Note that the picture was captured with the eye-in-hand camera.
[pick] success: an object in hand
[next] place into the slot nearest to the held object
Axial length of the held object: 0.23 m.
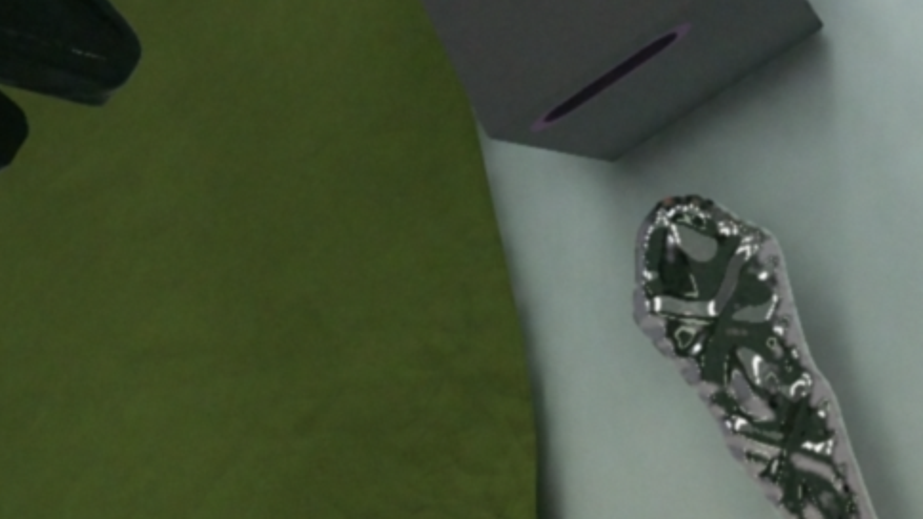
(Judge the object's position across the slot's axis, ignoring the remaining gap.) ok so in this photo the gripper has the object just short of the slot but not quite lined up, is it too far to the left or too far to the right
too far to the left
